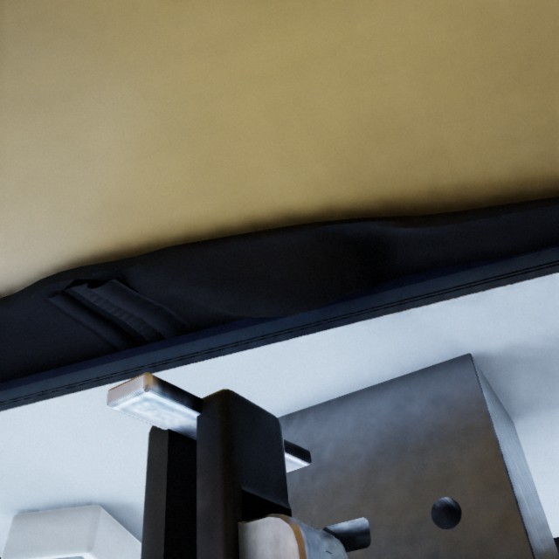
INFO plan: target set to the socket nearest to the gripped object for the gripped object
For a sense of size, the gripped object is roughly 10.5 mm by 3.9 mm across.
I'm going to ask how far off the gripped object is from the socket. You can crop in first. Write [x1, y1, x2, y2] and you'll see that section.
[200, 369, 390, 559]
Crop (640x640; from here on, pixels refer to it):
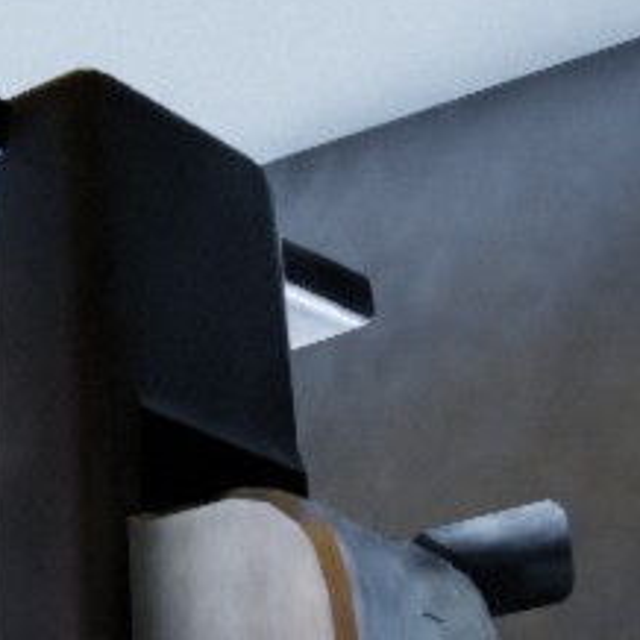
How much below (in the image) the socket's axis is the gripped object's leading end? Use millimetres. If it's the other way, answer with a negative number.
-8.0
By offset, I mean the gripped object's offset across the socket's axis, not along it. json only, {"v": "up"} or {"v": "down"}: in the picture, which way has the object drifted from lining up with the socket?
{"v": "up"}
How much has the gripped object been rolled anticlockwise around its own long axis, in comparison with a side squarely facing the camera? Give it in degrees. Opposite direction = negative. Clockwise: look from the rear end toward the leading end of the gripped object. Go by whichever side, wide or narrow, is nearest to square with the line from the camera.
+35.8
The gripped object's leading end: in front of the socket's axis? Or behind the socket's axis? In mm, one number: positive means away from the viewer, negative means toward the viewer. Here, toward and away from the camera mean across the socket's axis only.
+5.0
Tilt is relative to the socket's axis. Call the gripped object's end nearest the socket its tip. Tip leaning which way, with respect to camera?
Away from the camera.
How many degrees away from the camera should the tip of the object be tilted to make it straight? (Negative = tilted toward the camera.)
-3.7°
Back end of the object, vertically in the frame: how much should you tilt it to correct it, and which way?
7.1°, up
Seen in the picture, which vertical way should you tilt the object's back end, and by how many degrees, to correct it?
Up, 7.1°
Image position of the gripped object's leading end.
[318, 318]
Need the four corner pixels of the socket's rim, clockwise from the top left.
[407, 535], [564, 496], [577, 598], [415, 635]
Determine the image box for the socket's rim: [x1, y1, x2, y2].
[407, 496, 577, 635]
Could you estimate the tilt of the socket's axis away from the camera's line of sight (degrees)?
30.6°
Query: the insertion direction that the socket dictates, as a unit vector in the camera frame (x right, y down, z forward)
[0.52, 0.57, 0.63]
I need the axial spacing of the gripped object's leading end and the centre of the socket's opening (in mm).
30.0 mm
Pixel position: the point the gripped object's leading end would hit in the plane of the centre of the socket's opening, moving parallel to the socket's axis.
[495, 448]
